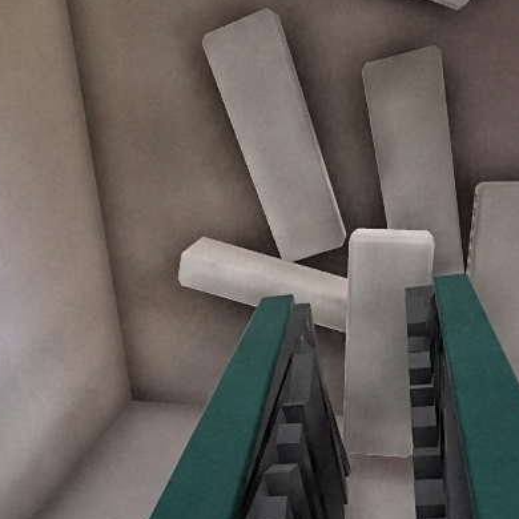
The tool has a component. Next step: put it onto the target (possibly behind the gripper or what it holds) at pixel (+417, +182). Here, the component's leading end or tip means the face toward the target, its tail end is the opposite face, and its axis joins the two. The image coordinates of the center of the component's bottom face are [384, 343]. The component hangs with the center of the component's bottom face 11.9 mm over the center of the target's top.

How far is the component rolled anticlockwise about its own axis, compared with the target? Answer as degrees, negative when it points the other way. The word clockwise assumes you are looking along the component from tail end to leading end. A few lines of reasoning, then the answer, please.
Across its leading end, its midline runs from [348, 341] to [421, 345]
Matched to the target, that would run from [348, 348] to [420, 337]
So it's rolled about 13° clockwise
So: -13

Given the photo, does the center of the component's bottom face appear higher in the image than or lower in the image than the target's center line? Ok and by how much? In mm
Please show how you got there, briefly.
Leading end at [384, 343], target at [417, 182]
Gap along the axis ≈ 11.9 mm
Pushed straight on, it lands at [384, 313]
Its miss has a component of 132.0 px toward the bottom of the picture
Scale that way ≈ 6.57 px/mm
Offset = 132.0 / 6.57 = 20.1 mm
So: Lower, 20.1 mm

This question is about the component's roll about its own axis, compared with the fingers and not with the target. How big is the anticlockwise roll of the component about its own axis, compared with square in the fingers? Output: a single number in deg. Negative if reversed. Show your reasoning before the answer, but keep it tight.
Across its leading end, its midline runs from [348, 341] to [421, 345]
Square in the fingers, that would run from [348, 346] to [421, 339]
So it's rolled about 9° clockwise
So: -9

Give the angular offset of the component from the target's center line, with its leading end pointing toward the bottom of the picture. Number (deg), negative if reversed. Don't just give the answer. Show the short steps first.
Leading end at [384, 343]
10 mm back along its center line: [382, 374]
If it were straight, that would be at [384, 374]
The difference has a component of 0.0 px toward the bottom of the picture
At about 7.02 px/mm, that's 0.0 / 7.02 = 0.0 mm
Its tail end leans asin(0.0 / 10) = 0° that way
So: 0

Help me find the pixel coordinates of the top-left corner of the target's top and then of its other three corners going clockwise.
[359, 64], [441, 42], [466, 283], [398, 295]

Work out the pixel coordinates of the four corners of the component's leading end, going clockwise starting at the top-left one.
[352, 227], [433, 229], [411, 439], [345, 434]

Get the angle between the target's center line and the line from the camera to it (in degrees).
9°

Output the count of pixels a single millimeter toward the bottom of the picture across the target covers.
7.4

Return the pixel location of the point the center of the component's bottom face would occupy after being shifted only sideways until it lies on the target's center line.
[422, 196]

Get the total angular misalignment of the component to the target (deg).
1°
